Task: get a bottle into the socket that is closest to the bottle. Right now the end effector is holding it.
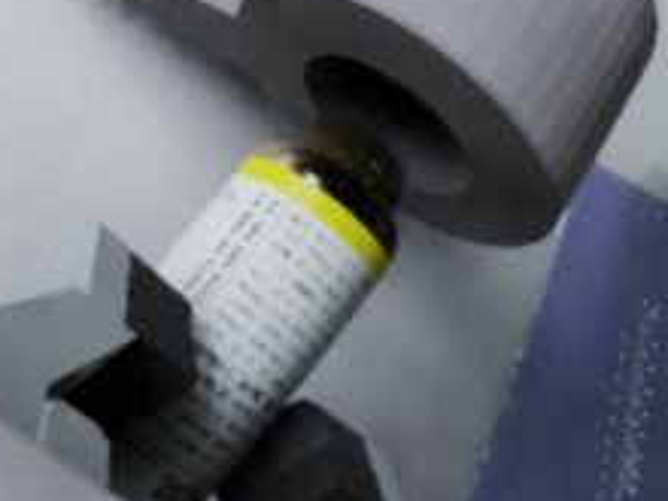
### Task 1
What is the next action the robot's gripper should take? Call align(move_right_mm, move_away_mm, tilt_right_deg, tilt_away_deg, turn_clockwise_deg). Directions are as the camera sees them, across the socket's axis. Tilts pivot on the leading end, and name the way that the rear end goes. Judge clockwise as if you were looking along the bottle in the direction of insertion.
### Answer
align(0.1, -5.1, 0, -1, 0)
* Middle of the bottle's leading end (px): (363, 154)
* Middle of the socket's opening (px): (385, 128)
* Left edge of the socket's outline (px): (305, 66)
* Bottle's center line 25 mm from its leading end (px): (249, 299)
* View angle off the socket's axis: 67.2°
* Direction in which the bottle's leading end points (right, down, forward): [0.62, -0.72, 0.33]
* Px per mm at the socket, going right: 7.6

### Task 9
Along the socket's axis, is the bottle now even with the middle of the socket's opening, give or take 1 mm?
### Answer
No
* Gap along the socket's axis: 3.0 mm
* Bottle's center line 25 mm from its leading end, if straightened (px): (248, 298)
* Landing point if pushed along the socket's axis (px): (375, 138)
